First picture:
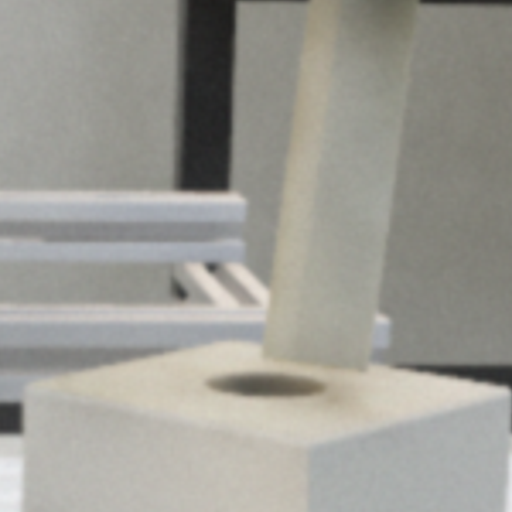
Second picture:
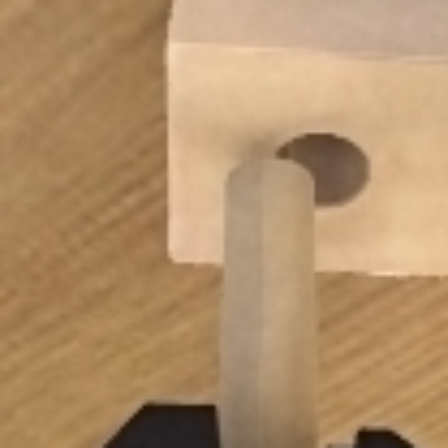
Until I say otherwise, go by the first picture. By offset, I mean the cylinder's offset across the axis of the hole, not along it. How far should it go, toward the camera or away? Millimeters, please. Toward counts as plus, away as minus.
-3 mm
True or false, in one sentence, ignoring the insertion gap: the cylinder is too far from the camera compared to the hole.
False, it is not too far from the camera.
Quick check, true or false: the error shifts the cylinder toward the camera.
True
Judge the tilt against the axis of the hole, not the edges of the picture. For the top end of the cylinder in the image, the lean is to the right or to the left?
right
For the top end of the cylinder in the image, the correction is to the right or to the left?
left
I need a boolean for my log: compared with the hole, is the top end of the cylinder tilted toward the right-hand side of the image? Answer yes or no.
yes
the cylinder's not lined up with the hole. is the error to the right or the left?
to the right
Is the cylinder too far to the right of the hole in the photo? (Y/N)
Y
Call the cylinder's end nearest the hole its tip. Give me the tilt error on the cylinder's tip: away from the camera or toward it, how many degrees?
Toward the camera, 11.8°
